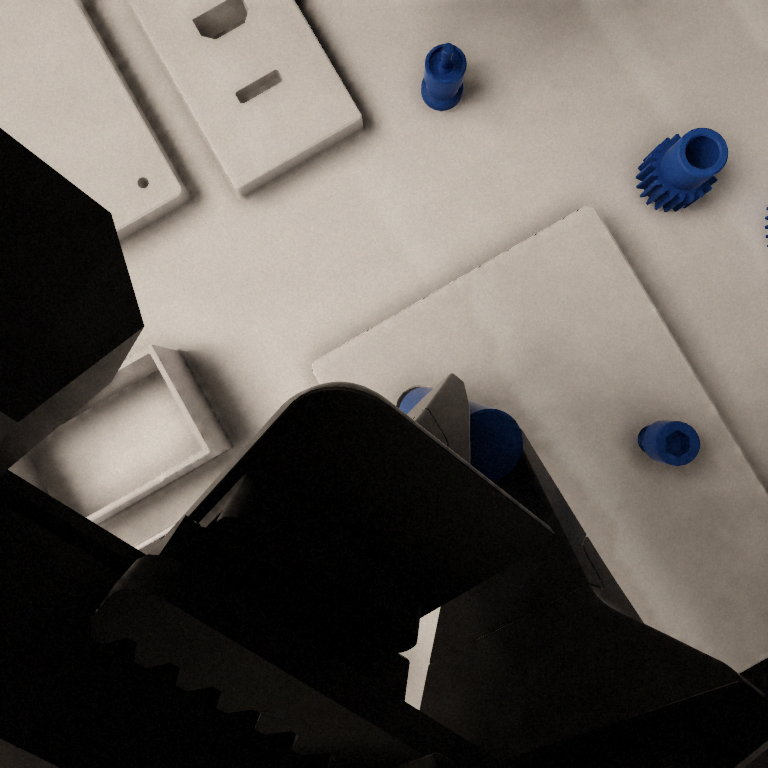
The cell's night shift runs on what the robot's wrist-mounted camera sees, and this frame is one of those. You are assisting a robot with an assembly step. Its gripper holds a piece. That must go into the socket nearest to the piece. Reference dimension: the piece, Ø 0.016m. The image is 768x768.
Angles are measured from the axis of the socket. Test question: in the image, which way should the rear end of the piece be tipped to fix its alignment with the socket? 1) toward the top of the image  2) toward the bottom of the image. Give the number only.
1
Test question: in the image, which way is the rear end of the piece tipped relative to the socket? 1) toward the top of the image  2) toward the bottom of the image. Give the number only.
2
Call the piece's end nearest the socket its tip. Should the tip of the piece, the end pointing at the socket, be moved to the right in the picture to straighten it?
Yes
